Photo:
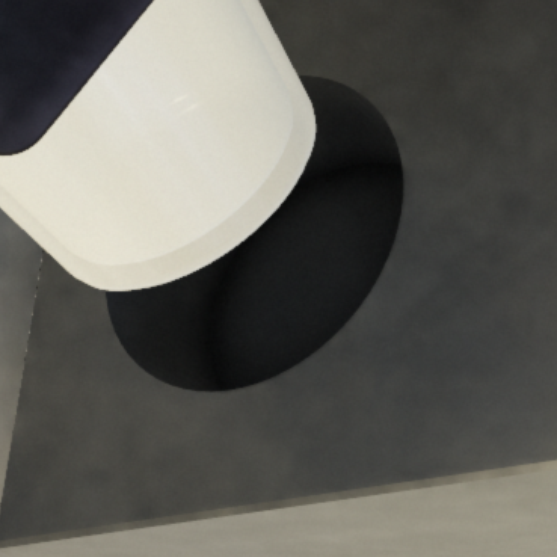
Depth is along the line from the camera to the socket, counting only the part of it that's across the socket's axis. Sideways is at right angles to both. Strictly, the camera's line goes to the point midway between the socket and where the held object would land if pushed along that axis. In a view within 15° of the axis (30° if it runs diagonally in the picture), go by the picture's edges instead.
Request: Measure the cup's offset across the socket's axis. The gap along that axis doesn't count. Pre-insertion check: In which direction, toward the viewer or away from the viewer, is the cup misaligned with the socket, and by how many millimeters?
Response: Away from the viewer, 4 mm
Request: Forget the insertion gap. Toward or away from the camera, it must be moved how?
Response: Toward the camera
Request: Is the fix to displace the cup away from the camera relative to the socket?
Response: No
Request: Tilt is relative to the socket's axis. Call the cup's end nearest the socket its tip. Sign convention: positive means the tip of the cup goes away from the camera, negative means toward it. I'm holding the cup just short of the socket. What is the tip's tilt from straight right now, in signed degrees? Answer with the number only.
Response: -15
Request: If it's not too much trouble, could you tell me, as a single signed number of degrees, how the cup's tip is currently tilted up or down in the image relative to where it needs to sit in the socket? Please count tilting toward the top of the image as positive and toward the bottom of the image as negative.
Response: -13°
